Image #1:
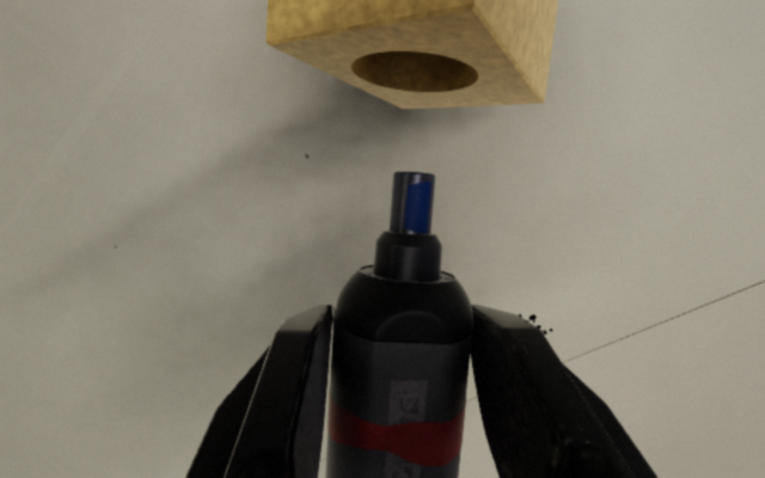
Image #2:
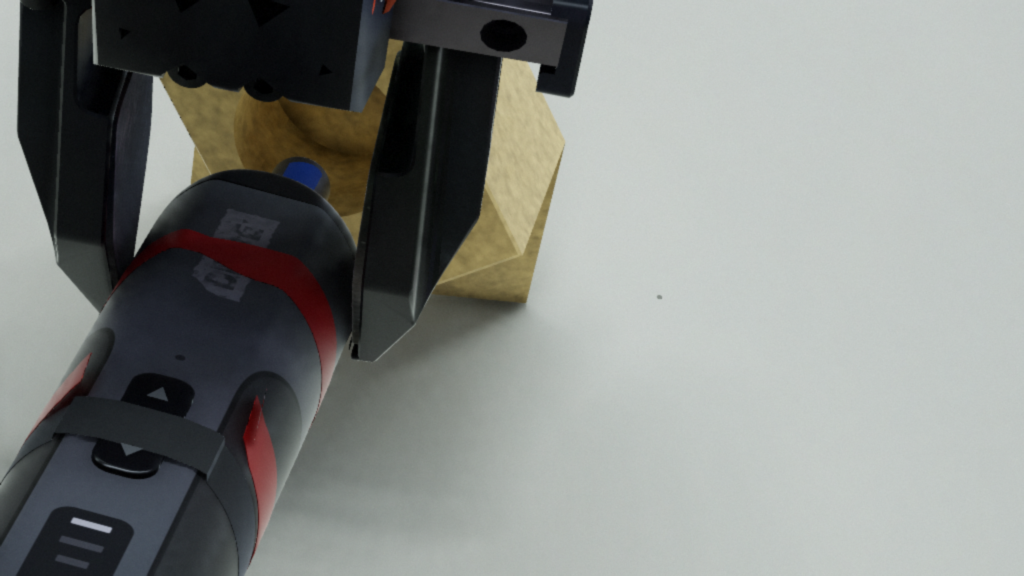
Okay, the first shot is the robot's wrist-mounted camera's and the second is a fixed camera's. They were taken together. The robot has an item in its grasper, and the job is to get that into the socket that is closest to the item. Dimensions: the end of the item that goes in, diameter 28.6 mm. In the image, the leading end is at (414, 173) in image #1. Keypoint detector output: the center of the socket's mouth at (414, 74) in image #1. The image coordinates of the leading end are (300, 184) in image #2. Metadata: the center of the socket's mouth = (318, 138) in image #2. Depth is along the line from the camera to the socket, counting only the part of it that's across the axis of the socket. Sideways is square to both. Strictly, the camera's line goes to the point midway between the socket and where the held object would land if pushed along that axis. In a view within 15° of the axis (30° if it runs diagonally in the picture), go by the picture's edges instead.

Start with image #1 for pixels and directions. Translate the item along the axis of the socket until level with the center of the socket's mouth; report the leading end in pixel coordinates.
(424, 72)

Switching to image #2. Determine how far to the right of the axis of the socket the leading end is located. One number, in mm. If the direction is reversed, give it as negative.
1.1

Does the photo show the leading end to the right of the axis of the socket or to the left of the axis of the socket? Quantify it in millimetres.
1.1 mm right

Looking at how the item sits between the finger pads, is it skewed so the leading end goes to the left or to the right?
Right

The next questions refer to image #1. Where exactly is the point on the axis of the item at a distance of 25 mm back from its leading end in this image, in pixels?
(406, 274)

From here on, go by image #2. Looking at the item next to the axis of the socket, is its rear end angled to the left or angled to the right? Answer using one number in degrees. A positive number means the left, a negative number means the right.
-0.8

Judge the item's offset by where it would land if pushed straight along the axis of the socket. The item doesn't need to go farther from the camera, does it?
Yes, it does.

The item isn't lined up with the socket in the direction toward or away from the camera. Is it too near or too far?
Too near

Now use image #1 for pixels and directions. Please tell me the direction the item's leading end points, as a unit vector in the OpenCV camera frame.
[0.07, -0.99, -0.12]

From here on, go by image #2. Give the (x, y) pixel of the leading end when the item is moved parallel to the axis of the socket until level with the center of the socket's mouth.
(332, 127)

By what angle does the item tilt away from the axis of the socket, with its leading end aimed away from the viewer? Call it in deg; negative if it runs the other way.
0.5

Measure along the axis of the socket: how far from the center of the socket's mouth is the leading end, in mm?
23.5 mm

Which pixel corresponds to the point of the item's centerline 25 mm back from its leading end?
(266, 250)

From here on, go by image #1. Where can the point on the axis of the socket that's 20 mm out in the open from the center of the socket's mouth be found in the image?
(406, 158)
